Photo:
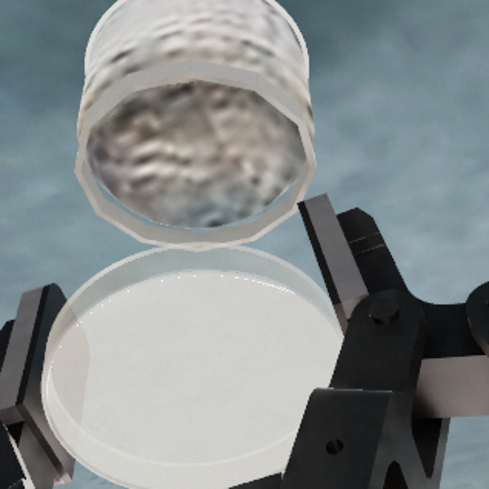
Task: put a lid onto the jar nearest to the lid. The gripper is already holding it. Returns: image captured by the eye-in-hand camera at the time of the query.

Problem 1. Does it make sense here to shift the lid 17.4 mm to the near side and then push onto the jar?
Not yet. Swing the lid's tail end 4° left and 11° to the far side, pivoting on its leading end. Then make that move, and guide it straight on.
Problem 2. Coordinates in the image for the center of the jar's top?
(195, 170)
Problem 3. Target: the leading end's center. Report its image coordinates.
(196, 363)
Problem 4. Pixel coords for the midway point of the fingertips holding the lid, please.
(189, 279)
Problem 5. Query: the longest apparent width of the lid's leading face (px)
299 px
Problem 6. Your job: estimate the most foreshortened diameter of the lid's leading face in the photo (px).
222 px
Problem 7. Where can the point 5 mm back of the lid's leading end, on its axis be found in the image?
(198, 382)
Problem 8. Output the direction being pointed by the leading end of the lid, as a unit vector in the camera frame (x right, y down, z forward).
[-0.08, -0.48, 0.88]
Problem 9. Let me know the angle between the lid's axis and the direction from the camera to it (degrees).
44°
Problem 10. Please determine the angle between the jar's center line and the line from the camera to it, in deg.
43°
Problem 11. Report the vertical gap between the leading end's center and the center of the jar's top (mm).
36.9 mm
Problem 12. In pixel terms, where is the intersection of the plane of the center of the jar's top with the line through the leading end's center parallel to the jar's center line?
(198, 225)
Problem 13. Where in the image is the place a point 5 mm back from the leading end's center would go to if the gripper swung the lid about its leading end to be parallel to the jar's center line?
(196, 386)
